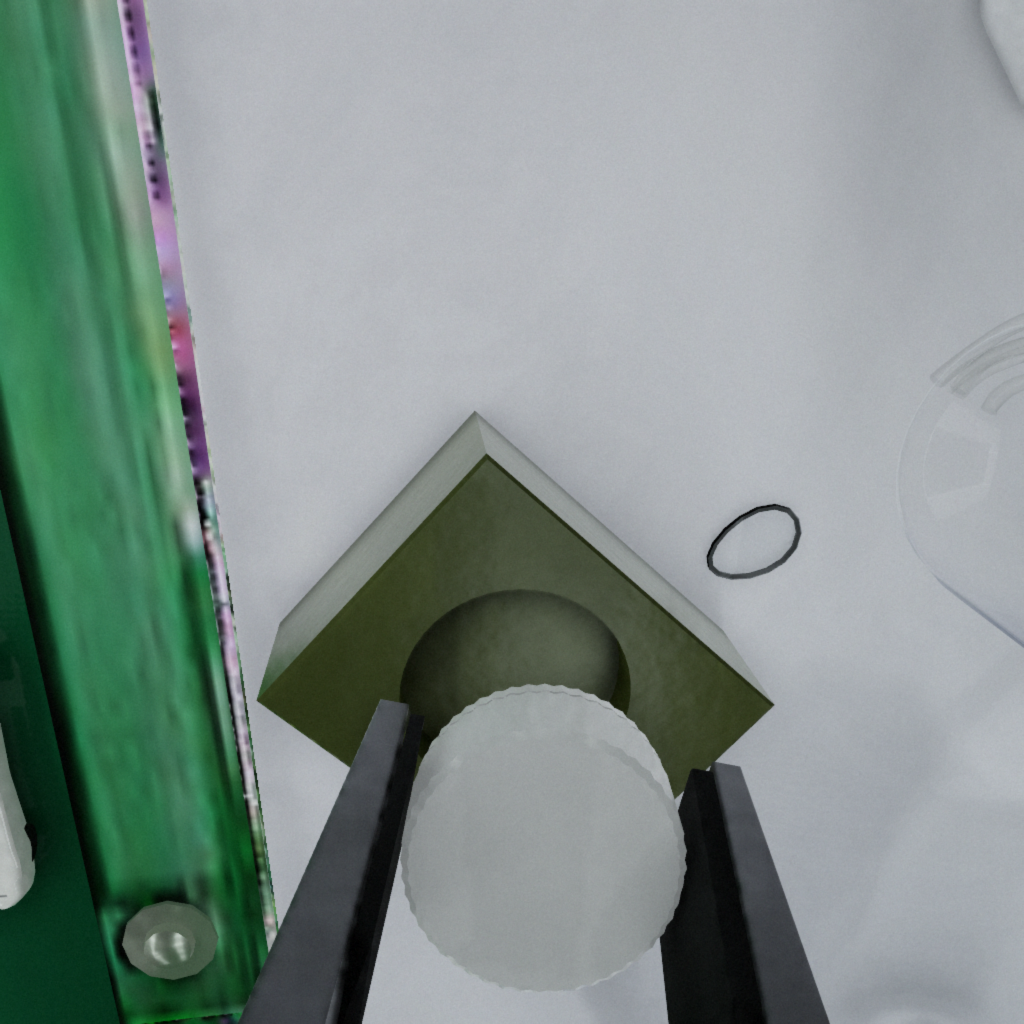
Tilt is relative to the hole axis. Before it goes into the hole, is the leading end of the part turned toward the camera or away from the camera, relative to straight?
away
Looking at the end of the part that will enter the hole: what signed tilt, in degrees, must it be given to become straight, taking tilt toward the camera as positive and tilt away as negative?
9.7°
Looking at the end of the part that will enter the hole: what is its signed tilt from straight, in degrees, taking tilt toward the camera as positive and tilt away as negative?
-9.7°
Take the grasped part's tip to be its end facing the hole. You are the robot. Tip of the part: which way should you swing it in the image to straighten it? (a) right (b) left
b
